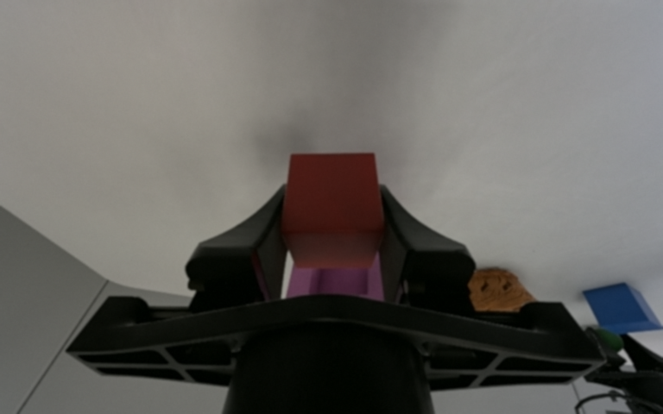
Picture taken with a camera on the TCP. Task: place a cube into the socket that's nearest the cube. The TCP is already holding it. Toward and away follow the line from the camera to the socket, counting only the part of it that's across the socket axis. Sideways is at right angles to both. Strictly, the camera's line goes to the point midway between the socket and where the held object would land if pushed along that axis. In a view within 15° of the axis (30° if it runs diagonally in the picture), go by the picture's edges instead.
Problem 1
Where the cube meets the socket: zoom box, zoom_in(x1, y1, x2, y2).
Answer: zoom_in(250, 140, 460, 350)
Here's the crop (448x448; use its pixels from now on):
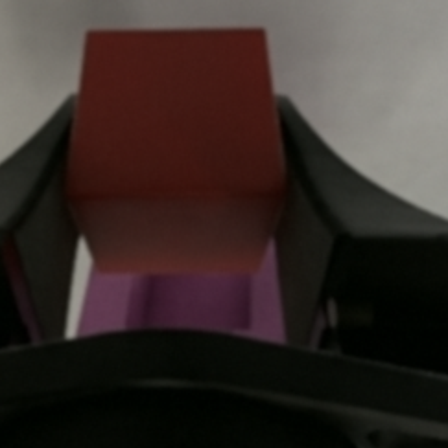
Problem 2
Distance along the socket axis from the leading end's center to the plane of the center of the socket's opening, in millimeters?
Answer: 55 mm
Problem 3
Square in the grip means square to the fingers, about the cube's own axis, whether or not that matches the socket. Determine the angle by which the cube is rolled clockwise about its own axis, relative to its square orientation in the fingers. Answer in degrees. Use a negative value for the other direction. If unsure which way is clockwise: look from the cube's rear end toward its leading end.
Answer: -0.8
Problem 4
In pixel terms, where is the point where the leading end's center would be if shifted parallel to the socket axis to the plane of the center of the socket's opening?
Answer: (213, 277)
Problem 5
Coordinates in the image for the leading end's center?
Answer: (178, 198)
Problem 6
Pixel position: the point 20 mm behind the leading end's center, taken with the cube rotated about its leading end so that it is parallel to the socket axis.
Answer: (160, 159)
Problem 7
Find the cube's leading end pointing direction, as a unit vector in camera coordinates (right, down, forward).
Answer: [0.02, 0.55, 0.84]
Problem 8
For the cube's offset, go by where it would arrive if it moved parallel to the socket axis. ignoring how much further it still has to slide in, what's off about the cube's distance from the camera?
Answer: it's too close
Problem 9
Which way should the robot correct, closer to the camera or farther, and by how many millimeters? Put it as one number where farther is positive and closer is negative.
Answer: +8 mm
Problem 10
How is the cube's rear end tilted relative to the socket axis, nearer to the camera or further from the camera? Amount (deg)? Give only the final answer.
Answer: 11.3° nearer
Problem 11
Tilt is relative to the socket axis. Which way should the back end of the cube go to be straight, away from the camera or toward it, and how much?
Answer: Away from the camera, 11.3 degrees.
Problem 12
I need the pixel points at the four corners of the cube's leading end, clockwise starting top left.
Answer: (107, 133), (248, 132), (261, 275), (96, 275)
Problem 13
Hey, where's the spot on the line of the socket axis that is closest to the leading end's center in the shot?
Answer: (151, 187)
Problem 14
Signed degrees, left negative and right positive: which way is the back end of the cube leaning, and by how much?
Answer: +9.8°
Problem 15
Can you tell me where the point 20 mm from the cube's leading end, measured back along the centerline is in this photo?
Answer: (177, 164)
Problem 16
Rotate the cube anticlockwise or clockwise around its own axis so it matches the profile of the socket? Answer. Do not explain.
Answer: Clockwise
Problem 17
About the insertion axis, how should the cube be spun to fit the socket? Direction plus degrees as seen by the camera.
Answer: CW 5.5°
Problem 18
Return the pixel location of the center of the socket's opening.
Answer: (191, 266)
